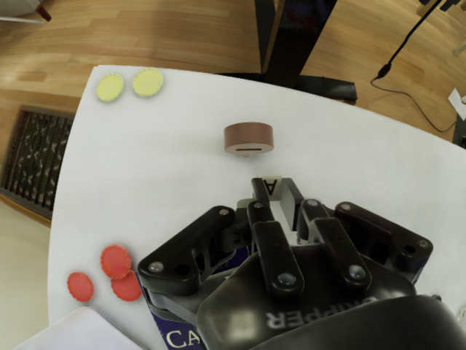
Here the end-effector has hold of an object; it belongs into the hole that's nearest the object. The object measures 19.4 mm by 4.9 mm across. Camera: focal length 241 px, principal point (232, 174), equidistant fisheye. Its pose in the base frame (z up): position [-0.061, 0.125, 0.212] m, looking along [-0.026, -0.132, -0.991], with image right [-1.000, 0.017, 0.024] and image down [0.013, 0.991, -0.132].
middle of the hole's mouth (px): (249, 149)
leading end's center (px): (269, 174)
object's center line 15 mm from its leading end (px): (270, 195)
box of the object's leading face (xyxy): [256, 174, 282, 175]
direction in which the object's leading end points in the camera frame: [-0.02, -0.99, 0.14]
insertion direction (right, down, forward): [-0.03, -0.99, 0.13]
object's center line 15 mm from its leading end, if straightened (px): (270, 195)
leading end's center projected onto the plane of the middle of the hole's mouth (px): (267, 146)
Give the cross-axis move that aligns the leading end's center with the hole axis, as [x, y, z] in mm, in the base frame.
[13.4, 0.2, -8.8]
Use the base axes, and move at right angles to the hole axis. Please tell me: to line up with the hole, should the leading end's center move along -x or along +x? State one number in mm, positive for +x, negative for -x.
13
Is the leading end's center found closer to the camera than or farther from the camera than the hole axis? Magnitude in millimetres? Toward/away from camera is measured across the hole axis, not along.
Hard to tell from this view: somewhere between 14 mm closer and 0 mm. I'd look again from closer, or from another side.
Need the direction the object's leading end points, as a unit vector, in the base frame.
[0.00, -1.00, -0.01]
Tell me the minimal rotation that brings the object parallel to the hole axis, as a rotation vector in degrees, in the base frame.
[-1, 0, 1]
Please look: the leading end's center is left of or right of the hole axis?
right
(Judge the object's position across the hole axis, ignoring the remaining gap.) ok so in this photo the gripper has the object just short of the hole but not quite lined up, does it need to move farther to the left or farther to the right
farther to the left
